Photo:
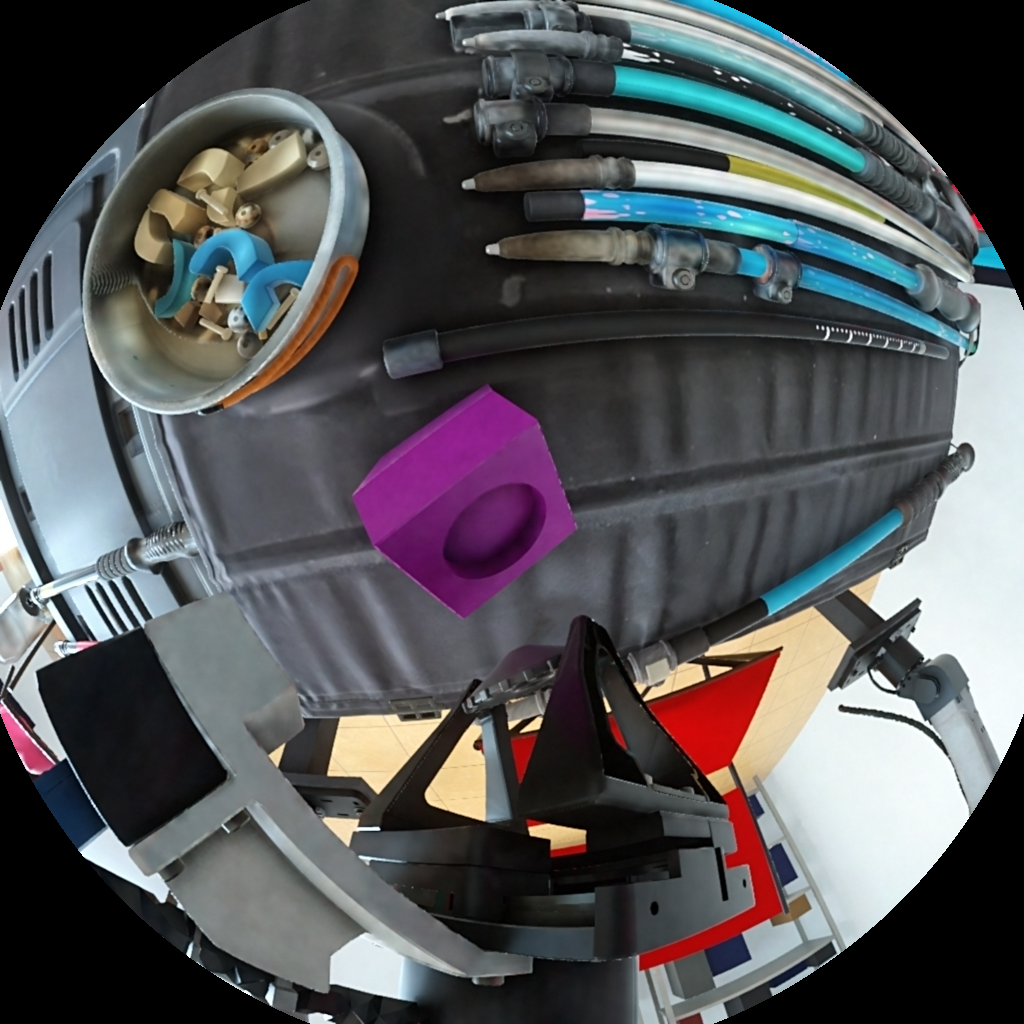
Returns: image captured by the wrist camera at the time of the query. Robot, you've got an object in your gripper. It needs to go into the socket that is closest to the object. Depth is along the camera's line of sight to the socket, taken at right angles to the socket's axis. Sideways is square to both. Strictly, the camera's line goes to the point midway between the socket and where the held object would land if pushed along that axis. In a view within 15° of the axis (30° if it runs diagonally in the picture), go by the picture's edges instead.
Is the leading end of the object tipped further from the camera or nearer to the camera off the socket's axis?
nearer
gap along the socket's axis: 30.5 mm
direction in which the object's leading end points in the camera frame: [-0.39, -0.77, 0.51]
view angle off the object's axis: 79°
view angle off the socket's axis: 52°
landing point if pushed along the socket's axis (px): (478,595)

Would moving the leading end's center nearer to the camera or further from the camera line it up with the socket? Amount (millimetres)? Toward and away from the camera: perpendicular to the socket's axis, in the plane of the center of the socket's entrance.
nearer, 24.7 mm

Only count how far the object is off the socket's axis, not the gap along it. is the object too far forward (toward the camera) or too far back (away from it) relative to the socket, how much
too far back, 24.7 mm
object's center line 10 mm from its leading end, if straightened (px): (533,670)
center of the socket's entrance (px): (497,534)
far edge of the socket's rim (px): (515,562)
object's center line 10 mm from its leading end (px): (529,674)
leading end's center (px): (518,650)
